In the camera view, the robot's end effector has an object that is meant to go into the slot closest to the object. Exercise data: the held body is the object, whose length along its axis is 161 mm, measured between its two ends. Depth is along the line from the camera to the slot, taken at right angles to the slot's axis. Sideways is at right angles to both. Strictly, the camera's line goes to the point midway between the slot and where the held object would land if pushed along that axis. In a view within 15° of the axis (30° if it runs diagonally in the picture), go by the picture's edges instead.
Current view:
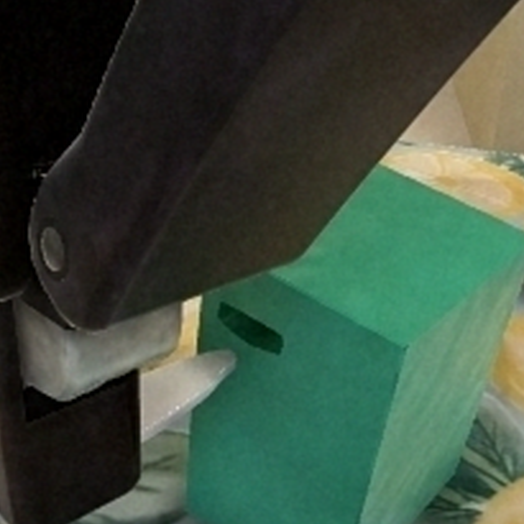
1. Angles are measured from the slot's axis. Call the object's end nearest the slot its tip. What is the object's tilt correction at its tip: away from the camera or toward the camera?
The tip needs 5° away from the camera.

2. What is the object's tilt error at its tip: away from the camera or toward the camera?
The tip is off by 5° toward the camera.

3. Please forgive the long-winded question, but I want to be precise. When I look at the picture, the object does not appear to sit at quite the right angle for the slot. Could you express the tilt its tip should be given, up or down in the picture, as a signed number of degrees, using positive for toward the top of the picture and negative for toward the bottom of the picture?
+4°

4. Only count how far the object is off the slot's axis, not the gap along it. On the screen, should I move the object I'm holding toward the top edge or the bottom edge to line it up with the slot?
top

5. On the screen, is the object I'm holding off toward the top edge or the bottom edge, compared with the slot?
bottom

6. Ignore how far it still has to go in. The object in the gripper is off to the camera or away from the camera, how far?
Away from the camera, 5.9 mm.

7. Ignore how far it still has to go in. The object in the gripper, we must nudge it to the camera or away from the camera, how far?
To the camera, 5.9 mm.
